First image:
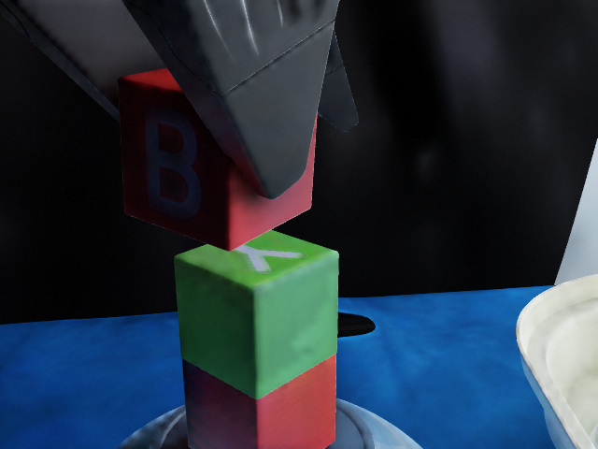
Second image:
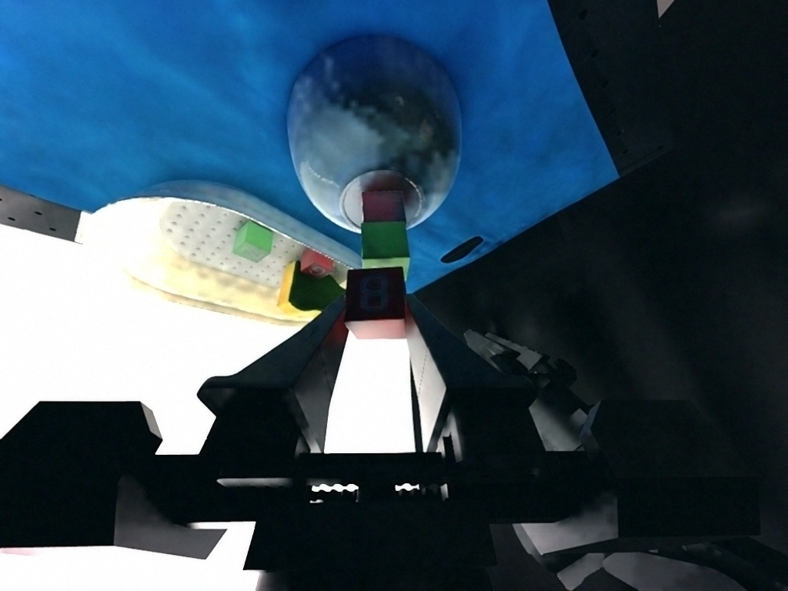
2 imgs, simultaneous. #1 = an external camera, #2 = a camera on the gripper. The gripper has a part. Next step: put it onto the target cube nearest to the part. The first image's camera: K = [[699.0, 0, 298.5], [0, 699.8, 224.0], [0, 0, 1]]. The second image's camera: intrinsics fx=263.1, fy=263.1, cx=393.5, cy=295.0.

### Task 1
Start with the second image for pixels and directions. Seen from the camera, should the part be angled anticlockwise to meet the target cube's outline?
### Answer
No
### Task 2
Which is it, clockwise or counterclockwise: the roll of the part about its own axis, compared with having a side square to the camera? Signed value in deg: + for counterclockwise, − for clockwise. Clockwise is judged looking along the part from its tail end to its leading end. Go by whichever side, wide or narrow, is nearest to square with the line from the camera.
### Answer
9.8
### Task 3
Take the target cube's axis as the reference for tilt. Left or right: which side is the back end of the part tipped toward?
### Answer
Left
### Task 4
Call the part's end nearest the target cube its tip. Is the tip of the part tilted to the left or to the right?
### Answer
The tip is tilted to the right.
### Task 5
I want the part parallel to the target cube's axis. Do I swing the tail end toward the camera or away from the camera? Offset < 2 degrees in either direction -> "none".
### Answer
none
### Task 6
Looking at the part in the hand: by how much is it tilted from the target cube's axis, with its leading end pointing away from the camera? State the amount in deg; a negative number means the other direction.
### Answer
0.9
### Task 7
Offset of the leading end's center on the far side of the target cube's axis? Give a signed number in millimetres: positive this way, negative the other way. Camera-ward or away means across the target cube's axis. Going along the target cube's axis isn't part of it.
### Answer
-16
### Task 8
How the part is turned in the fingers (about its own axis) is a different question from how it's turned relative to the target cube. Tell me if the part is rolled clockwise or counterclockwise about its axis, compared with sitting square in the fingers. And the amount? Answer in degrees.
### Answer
Counterclockwise, 8.0 degrees
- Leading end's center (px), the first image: (220, 211)
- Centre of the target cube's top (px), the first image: (256, 253)
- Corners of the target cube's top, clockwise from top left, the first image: (172, 255), (258, 224), (340, 251), (254, 289)
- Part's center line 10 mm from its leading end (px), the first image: (220, 169)
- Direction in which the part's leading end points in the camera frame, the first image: [-0.05, 0.91, 0.40]
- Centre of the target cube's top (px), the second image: (385, 271)
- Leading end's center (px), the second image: (379, 281)
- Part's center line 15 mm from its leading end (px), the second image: (378, 305)
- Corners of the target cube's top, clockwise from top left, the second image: (361, 259), (410, 257), (406, 282), (364, 284)
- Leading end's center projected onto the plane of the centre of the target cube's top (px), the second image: (377, 258)
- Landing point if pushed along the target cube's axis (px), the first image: (223, 278)
